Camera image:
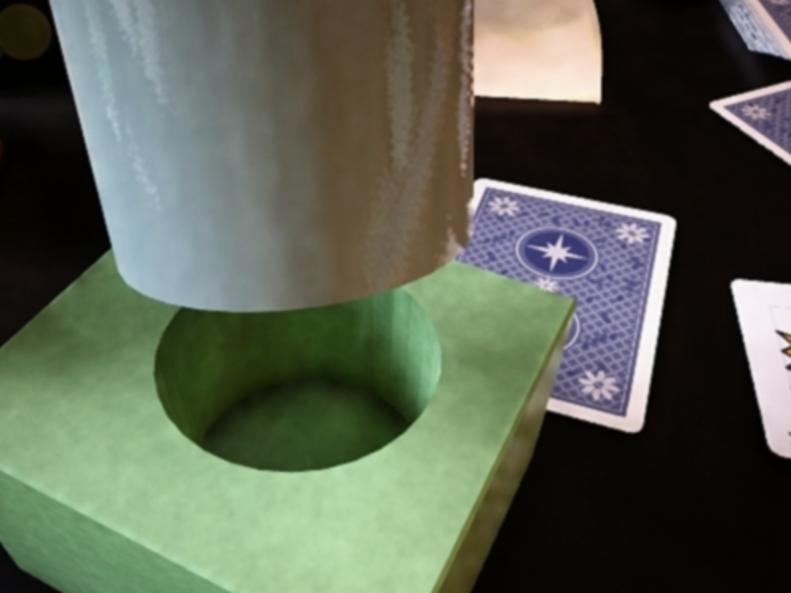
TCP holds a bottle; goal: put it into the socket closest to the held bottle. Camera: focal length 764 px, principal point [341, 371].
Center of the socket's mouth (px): [297, 352]
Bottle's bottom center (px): [295, 233]
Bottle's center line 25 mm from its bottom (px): [271, 39]
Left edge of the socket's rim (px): [153, 364]
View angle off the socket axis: 42.6 degrees
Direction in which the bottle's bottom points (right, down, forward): [0.09, 0.86, 0.51]
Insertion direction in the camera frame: [0.02, 0.65, 0.76]
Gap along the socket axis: 31.3 mm
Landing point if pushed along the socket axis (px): [307, 378]
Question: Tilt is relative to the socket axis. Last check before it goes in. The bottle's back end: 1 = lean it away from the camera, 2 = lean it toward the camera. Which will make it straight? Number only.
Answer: 2
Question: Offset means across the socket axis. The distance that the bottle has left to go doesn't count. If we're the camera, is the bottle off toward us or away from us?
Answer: toward us
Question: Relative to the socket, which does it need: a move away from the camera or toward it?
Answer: away
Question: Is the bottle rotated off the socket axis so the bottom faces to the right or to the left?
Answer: Right
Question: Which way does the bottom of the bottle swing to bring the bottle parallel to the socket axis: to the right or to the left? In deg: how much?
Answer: Left, 2.2 degrees
